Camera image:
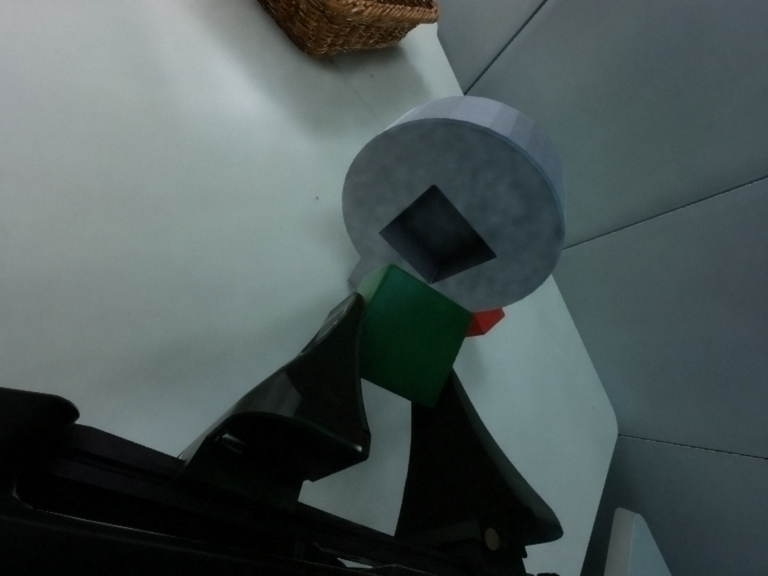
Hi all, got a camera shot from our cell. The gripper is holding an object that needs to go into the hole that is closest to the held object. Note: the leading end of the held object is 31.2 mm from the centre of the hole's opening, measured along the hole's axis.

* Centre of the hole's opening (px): (432, 243)
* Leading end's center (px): (413, 291)
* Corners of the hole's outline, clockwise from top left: (377, 233), (434, 183), (498, 256), (430, 284)
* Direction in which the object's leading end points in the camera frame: [0.46, -0.87, 0.20]
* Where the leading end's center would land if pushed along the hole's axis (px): (432, 256)
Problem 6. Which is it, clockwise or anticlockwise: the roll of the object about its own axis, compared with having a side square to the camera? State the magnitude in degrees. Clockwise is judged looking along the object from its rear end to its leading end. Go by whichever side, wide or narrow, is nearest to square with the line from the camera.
21° clockwise
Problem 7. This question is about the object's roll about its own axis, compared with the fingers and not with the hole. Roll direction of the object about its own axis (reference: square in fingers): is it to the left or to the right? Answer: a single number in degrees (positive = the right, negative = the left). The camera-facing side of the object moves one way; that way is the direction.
-7
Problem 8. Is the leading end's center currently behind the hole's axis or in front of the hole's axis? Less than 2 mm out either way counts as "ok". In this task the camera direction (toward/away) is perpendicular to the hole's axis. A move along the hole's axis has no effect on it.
Behind
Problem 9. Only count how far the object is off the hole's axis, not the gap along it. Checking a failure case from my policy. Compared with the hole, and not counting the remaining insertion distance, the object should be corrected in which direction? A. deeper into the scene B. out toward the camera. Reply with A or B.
B
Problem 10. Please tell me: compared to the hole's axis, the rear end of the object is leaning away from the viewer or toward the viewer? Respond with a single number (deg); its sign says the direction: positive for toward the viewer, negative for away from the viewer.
-22
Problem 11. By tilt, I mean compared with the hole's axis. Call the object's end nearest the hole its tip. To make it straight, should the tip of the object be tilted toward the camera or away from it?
The tip should be tilted 22° away from the camera.
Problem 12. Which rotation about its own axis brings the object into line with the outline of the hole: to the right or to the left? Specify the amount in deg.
5° right
